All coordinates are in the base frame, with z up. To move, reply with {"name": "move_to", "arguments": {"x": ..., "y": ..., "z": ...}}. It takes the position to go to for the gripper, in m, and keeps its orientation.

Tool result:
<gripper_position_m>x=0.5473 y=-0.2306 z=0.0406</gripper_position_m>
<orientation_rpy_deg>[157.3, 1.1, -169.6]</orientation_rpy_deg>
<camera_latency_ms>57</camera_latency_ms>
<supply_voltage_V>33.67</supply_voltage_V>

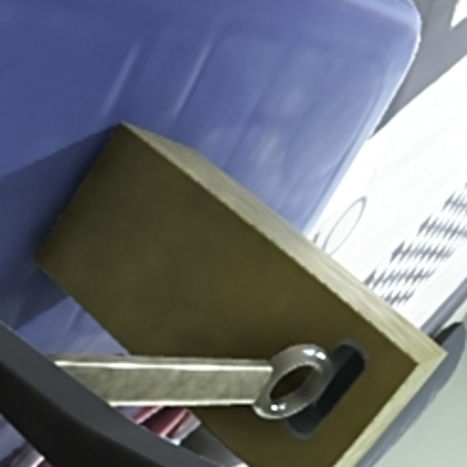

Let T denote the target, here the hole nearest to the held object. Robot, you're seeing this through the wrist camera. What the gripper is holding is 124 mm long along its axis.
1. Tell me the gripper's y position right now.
-0.2306 m
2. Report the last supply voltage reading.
33.67 V
